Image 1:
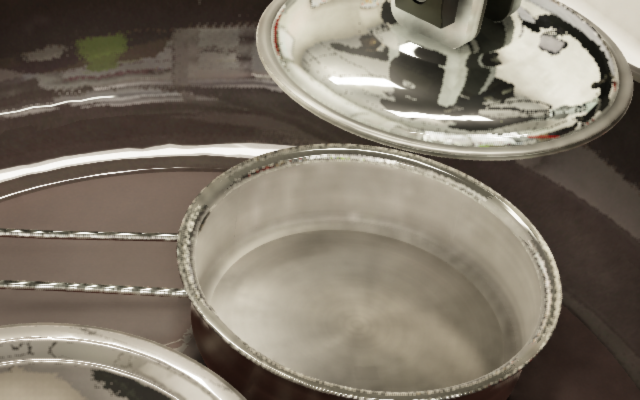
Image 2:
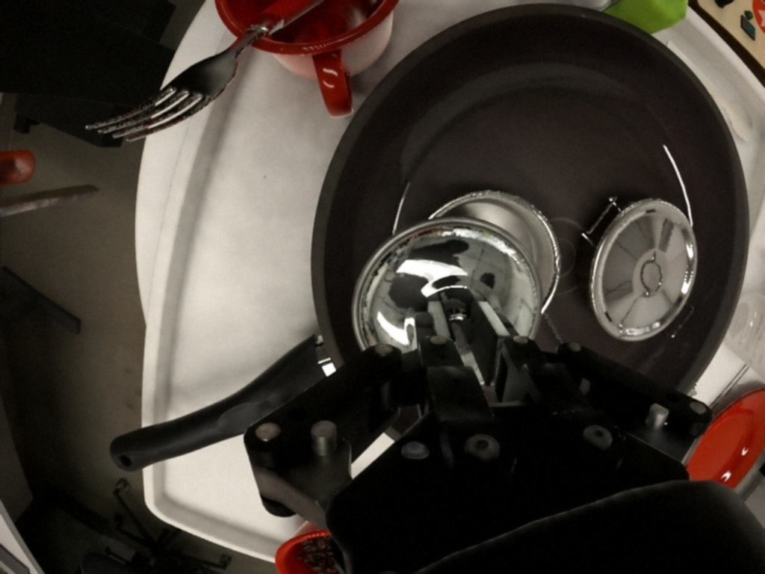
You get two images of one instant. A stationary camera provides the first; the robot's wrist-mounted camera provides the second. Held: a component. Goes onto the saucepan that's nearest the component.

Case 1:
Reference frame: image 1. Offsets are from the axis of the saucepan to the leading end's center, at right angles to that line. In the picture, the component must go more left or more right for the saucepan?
More left

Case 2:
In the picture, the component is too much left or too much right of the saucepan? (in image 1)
Too much right

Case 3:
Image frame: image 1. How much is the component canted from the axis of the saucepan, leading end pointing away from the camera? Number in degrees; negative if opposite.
-1

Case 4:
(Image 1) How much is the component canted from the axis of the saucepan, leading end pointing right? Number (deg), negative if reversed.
2

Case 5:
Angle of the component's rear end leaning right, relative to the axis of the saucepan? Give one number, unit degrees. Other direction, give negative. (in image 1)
-2

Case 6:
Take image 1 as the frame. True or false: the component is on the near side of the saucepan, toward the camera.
False

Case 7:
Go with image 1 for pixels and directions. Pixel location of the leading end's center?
(443, 57)

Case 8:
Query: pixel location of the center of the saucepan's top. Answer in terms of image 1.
(371, 256)

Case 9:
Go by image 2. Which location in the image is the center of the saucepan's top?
(487, 273)

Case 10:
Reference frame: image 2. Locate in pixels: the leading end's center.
(450, 312)

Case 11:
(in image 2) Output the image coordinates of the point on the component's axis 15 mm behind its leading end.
(455, 326)

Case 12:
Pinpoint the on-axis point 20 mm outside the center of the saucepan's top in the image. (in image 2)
(497, 283)

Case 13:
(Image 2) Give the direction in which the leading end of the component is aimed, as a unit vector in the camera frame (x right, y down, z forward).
[0.00, -0.35, 0.94]

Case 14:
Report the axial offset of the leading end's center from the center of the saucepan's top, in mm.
43.7

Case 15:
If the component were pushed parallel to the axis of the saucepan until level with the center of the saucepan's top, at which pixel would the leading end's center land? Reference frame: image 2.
(437, 284)

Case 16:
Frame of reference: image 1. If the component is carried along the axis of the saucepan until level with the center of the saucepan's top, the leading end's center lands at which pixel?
(413, 193)

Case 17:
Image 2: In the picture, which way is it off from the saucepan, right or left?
left

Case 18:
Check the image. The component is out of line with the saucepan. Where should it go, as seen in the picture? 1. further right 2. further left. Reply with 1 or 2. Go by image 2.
1
